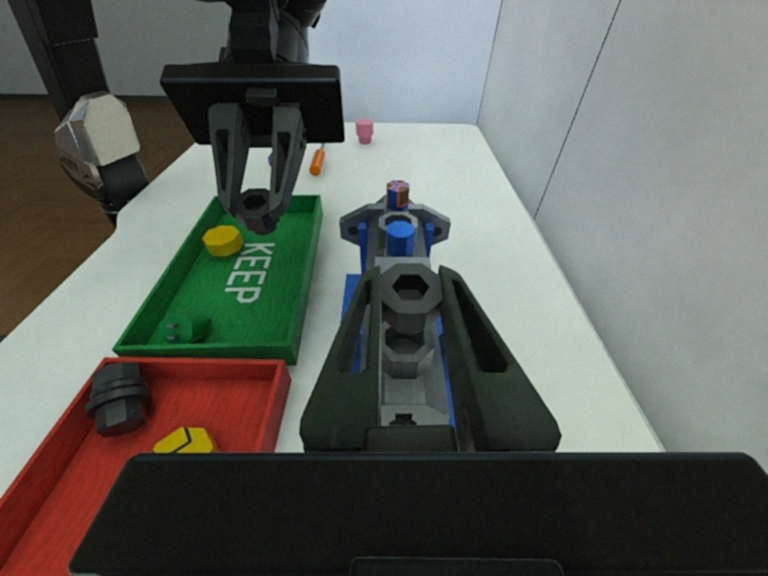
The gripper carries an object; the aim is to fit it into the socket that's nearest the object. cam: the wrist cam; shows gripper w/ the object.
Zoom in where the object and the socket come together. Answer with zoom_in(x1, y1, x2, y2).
zoom_in(320, 230, 460, 370)
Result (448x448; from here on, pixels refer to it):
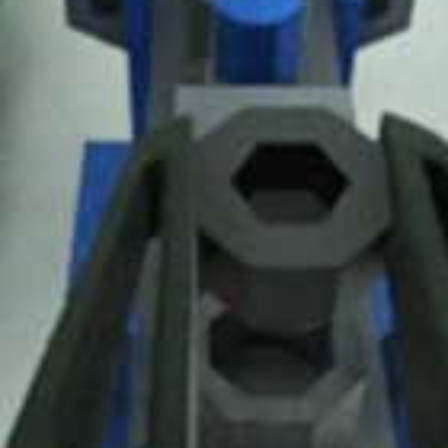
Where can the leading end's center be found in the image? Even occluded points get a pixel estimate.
(279, 282)
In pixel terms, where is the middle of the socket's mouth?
(270, 343)
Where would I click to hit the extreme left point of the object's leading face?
(217, 275)
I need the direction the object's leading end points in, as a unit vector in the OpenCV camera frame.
[0.00, 0.64, 0.77]
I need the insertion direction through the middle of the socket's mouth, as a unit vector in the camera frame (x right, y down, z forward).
[-0.01, 0.71, 0.71]
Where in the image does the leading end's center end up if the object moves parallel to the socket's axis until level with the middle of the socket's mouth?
(274, 342)
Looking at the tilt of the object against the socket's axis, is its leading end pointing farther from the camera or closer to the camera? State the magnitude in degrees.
5 degrees farther
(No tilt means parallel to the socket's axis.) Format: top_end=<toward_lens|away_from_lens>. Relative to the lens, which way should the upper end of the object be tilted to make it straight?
top_end=away_from_lens
